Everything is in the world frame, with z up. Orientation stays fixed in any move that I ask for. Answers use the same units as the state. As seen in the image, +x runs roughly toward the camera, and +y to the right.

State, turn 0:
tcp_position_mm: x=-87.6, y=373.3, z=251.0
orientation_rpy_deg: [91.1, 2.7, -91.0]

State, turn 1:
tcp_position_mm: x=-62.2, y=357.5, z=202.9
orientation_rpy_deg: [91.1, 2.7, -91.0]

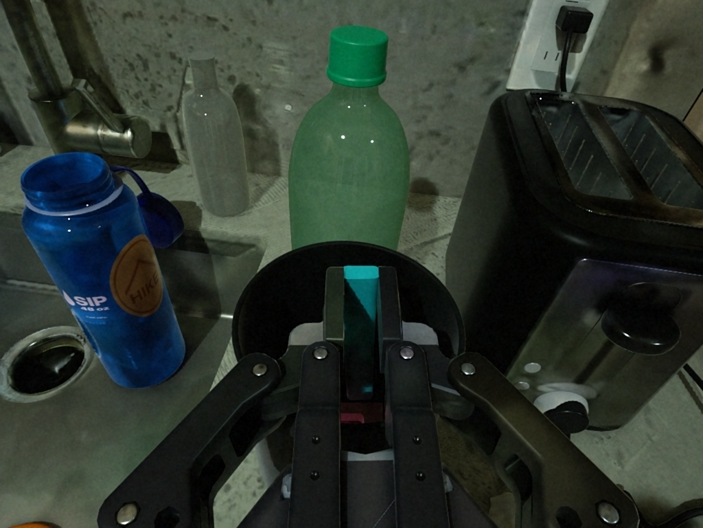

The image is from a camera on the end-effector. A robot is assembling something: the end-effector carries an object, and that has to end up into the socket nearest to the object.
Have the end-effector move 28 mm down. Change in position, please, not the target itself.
x=0.0, y=0.0, z=-28.0

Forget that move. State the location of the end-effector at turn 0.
x=-87.6, y=373.3, z=251.0

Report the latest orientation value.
[91.1, 2.7, -91.0]

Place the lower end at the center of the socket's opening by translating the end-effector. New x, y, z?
x=-59.2, y=352.8, z=173.9
